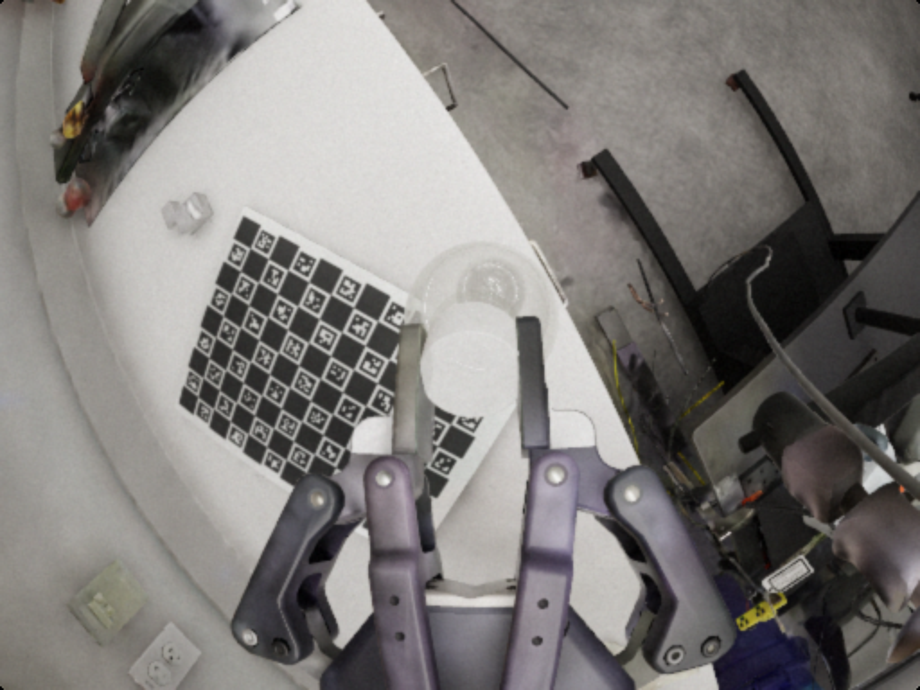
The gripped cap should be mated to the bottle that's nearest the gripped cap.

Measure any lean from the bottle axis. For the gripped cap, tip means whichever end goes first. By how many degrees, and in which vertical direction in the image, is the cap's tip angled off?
19.7° up
